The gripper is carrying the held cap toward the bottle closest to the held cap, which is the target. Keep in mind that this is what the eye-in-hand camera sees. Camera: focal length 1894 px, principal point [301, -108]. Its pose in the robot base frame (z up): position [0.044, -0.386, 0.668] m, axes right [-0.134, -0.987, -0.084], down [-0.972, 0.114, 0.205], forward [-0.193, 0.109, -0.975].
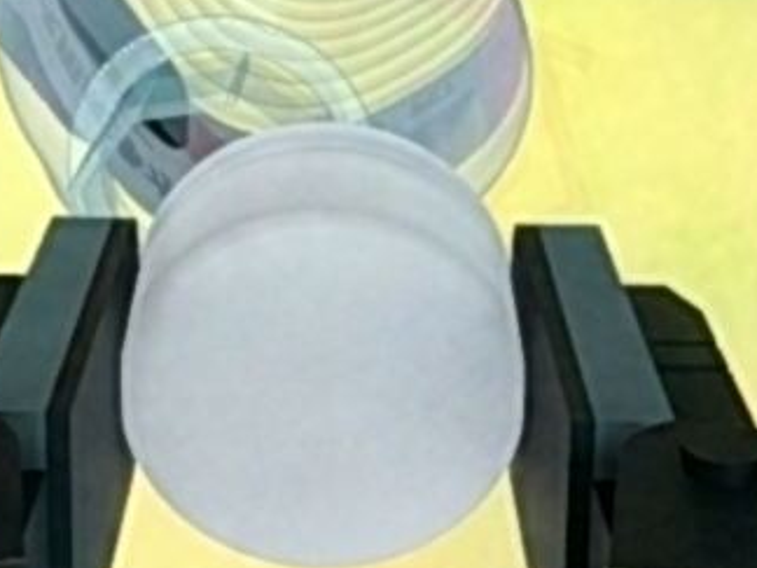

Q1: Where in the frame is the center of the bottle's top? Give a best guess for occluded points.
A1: [203, 224]
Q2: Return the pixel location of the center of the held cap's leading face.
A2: [324, 292]
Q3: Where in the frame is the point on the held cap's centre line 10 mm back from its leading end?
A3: [322, 355]
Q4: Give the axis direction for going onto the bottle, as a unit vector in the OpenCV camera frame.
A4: [0.08, -0.21, 0.98]
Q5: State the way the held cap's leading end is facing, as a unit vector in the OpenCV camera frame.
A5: [0.02, -0.31, 0.95]
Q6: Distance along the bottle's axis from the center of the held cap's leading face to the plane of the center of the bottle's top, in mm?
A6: 16.2 mm
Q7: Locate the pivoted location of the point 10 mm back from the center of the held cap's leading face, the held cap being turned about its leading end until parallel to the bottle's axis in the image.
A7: [315, 343]
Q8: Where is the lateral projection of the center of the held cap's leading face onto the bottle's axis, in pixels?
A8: [177, 295]
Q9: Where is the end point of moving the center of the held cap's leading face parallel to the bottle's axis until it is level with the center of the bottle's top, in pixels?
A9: [336, 221]
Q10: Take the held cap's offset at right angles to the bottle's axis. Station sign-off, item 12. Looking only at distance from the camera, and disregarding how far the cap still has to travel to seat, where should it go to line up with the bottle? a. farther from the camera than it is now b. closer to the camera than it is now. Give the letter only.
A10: a
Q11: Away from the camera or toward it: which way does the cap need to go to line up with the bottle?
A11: away
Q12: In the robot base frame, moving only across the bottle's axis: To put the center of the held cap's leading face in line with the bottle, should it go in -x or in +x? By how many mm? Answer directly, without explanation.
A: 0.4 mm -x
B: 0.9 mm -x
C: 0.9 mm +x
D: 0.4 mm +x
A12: C
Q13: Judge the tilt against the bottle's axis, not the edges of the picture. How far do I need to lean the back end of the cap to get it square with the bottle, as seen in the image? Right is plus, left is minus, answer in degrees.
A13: -4.9°
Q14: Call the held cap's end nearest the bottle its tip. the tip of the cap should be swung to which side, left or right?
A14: right
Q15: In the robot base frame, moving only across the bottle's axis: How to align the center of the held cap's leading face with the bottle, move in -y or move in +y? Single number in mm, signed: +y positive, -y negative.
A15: 12.6
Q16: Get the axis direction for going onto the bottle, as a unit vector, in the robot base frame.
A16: [0.00, 0.00, -1.00]
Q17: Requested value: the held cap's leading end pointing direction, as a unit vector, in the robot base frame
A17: [0.11, 0.05, -0.99]
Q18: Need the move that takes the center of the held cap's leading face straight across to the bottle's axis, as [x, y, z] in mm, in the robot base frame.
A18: [0.9, 12.6, 0.0]
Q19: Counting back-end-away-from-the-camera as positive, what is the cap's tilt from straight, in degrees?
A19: 4.9 degrees
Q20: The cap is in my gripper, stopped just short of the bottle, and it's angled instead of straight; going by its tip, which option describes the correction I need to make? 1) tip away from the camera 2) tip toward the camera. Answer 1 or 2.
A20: 1
